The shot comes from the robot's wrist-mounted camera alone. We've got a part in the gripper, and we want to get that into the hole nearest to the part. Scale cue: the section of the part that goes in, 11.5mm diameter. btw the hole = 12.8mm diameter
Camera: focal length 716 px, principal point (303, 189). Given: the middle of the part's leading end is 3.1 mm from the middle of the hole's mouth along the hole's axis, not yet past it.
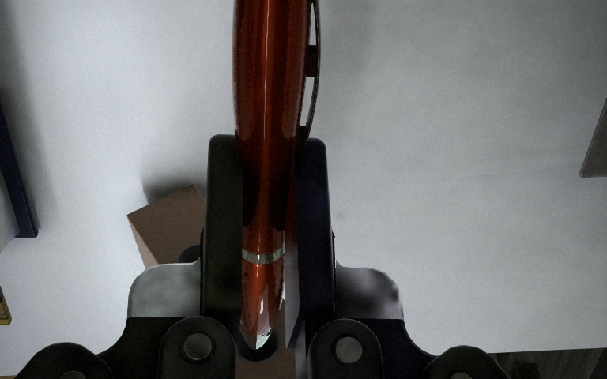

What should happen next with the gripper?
Tilt the part's back end 6 degrees left and 9 degrees to the far side, pivoting on its leading end. Shift the part 2.5 mm to the far side. Then guide it straight in.
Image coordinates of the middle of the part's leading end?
(255, 344)
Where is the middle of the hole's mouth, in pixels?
(257, 342)
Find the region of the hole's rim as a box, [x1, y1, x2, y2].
[235, 324, 278, 361]
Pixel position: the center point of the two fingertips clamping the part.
(265, 162)
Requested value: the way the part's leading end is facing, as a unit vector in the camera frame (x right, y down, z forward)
[-0.07, 0.61, 0.79]
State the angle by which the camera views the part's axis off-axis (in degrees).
25
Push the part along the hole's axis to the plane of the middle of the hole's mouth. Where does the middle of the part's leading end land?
(257, 350)
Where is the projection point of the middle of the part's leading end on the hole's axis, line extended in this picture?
(255, 336)
